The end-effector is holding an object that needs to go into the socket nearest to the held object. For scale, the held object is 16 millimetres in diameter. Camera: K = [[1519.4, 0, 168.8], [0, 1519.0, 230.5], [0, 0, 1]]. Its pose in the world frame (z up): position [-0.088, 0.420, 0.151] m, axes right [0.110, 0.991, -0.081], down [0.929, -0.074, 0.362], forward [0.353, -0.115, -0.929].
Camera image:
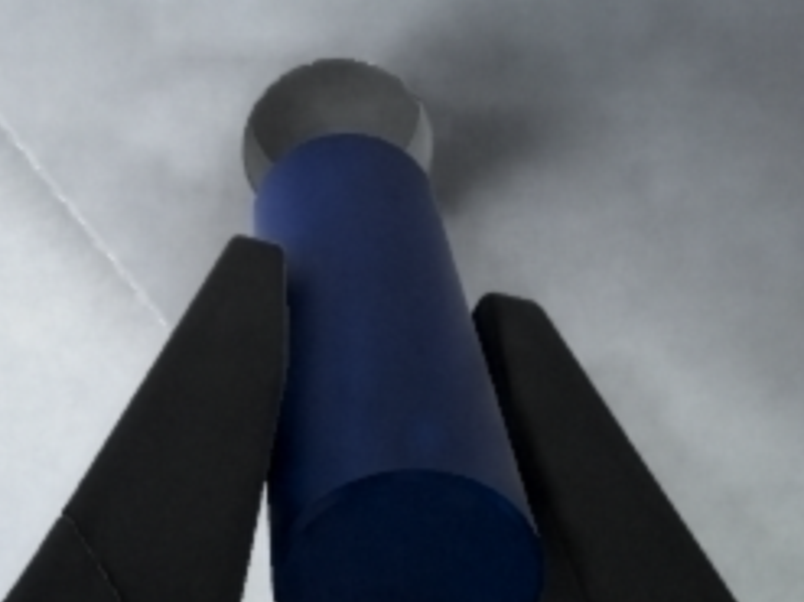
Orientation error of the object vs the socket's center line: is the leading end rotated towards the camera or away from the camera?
Towards

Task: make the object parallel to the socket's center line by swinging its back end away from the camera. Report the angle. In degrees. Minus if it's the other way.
-6

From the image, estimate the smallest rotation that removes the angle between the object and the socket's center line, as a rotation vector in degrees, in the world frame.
[3, -6, 0]

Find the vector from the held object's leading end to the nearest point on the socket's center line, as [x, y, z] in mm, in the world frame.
[-4.0, -0.2, 0.0]

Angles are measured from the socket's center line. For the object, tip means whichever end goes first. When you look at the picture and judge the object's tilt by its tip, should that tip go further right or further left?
The tip should go further right.

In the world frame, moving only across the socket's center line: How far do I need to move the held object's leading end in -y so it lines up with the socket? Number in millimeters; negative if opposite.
0.2

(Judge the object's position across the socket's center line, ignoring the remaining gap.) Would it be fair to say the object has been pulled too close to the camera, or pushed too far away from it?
pushed

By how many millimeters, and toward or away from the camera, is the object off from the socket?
4.0 mm away from the camera.

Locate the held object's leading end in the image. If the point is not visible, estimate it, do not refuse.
(343, 215)

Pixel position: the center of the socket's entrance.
(337, 150)

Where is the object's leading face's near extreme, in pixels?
(338, 131)

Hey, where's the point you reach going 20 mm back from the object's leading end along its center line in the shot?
(364, 332)

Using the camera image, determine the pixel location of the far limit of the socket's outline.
(343, 237)

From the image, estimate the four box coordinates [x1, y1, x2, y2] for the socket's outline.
[244, 60, 430, 236]

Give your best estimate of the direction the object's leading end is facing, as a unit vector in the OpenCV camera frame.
[0.03, -0.45, 0.89]

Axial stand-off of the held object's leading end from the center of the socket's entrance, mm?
6.1 mm

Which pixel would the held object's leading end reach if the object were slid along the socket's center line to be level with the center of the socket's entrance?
(342, 191)
